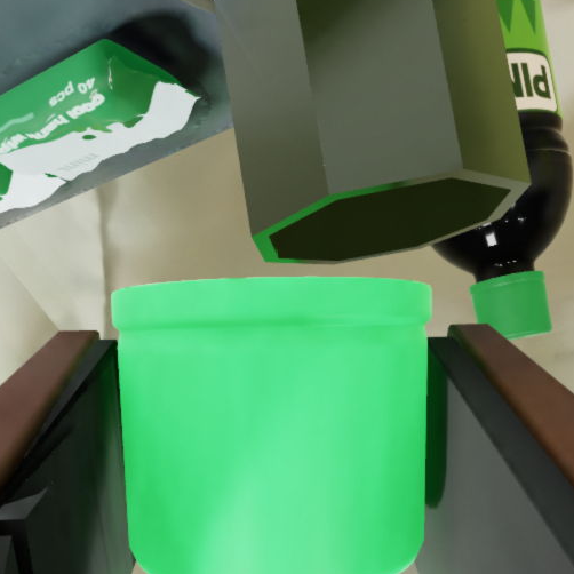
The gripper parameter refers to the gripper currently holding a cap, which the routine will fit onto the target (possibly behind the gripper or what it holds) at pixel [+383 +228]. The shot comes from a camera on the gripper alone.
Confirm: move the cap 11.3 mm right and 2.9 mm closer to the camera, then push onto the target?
Not yet. Tilt the cap's back end 9° right and 6° closer to the camera, pivoting on its leading end. Then make that move, and guide it straight on.

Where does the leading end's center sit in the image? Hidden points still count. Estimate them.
(271, 291)

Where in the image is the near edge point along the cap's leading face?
(245, 277)

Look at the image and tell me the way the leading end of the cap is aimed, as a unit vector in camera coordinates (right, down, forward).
[-0.02, -1.00, -0.05]

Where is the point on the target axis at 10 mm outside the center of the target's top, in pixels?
(402, 336)

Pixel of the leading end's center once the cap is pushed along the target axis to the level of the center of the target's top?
(265, 259)

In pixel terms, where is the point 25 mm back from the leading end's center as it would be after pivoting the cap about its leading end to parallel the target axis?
(313, 548)
